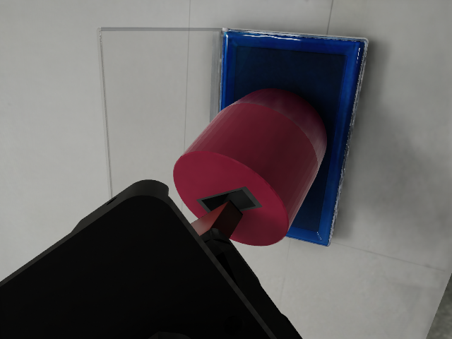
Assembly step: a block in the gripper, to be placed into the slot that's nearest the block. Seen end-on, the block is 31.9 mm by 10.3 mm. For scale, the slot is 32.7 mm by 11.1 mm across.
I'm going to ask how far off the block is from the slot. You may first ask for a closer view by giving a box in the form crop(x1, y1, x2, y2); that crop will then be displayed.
crop(150, 140, 280, 270)
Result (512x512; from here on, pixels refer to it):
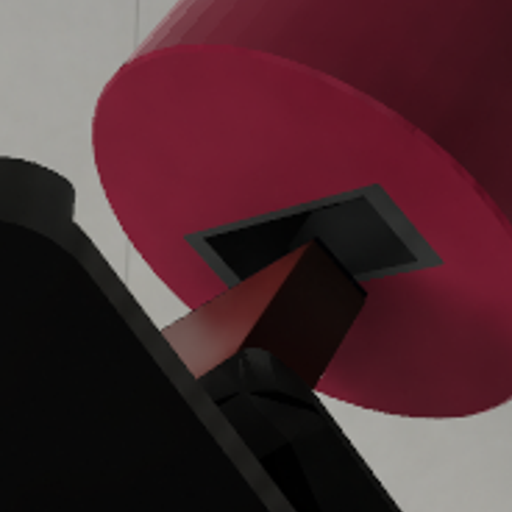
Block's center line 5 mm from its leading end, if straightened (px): [240, 340]
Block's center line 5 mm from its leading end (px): [244, 335]
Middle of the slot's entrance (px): [305, 249]
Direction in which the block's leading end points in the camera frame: [0.38, -0.49, 0.79]
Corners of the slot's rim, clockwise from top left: [202, 238], [364, 195], [419, 261], [254, 295]
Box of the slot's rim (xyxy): [202, 195, 419, 295]
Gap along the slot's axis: 7 mm

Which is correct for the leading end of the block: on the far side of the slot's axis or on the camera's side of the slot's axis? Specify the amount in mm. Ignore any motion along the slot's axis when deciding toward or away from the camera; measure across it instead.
Far side, 7 mm

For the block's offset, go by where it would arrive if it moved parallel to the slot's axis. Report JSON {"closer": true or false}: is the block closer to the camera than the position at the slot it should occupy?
{"closer": false}
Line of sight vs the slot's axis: 57.7 degrees

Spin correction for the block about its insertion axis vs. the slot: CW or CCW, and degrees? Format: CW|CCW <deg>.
CW 7.1

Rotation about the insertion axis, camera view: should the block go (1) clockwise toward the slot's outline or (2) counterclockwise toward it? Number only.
1
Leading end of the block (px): [260, 311]

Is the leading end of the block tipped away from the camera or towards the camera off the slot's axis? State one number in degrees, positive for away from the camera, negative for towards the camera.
15.5

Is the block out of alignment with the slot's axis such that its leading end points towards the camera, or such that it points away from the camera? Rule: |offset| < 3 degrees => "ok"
Away
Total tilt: 15.5 degrees
